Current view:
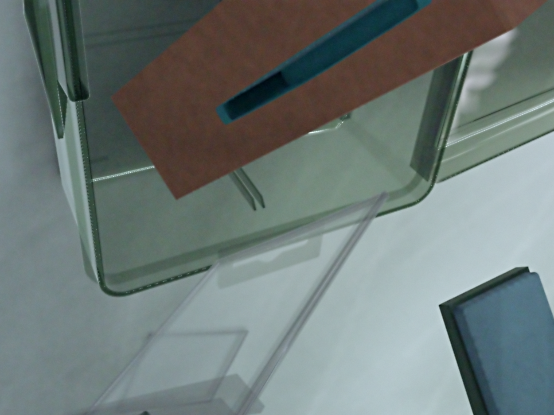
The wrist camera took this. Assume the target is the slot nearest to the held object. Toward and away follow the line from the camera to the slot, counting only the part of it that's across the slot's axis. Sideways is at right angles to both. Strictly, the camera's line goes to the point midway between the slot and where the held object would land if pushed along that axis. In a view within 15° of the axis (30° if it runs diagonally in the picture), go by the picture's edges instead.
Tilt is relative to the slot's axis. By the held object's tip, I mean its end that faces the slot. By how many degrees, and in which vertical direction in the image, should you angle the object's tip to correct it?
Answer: 9° down
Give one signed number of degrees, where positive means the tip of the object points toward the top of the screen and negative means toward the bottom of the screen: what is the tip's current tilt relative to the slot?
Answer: 9
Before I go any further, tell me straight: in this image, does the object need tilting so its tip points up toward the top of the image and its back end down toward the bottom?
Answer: No
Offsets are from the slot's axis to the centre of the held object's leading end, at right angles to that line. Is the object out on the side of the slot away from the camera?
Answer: Yes
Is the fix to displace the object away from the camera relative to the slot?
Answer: No
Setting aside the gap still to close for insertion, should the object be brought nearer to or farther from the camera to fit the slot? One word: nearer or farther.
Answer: nearer
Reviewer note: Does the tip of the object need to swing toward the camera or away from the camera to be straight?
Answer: The tip needs to swing 6° toward the camera.
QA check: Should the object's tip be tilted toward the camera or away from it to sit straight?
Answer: The tip should be tilted 6° toward the camera.
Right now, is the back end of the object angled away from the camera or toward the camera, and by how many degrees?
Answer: Toward the camera, 6 degrees
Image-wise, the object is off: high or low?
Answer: Low
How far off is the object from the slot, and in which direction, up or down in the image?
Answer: 25.3 mm down
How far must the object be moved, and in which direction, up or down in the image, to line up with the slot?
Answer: 25.3 mm up
